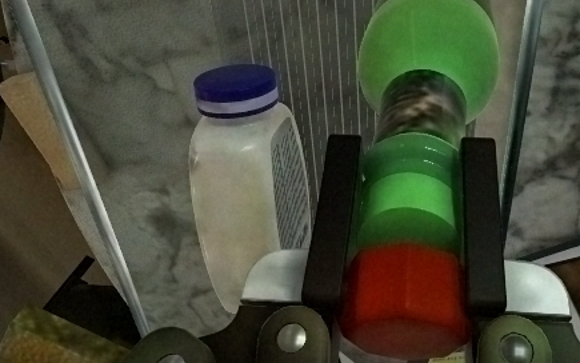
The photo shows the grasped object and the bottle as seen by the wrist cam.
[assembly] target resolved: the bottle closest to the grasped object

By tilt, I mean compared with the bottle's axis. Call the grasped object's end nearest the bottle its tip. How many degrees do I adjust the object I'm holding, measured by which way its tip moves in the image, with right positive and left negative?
4°

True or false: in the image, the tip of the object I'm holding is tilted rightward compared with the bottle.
False

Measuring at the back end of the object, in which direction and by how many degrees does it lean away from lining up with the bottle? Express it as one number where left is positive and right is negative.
-4°

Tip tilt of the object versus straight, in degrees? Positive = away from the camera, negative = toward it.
-17°

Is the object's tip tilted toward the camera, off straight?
Yes.

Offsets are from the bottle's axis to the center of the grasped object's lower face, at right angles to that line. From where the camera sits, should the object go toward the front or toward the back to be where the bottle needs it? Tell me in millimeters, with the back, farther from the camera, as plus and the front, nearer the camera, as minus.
-2.7 mm
